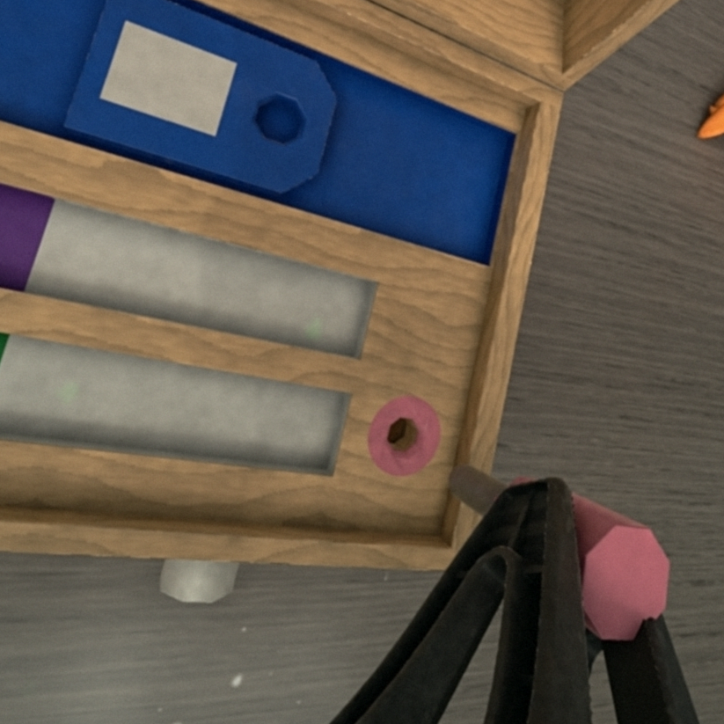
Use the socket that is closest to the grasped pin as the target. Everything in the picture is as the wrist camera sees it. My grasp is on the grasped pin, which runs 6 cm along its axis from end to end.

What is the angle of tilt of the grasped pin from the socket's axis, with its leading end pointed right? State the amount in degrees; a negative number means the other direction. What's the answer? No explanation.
4
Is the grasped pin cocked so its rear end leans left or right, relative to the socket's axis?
Left
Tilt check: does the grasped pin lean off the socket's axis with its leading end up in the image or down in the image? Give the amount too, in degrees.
Down, 4°
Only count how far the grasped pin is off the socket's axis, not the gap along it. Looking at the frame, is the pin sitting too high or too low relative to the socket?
Too low
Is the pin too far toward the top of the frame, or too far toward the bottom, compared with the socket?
Too far toward the bottom
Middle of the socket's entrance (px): (405, 435)
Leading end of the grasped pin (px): (457, 477)
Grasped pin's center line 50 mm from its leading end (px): (584, 555)
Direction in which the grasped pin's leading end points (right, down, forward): [-0.35, 0.13, 0.93]
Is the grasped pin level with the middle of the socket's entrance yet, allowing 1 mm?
No
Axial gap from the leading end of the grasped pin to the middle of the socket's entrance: 26.1 mm
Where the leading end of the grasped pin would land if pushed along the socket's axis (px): (414, 449)
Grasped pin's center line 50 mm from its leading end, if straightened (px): (603, 574)
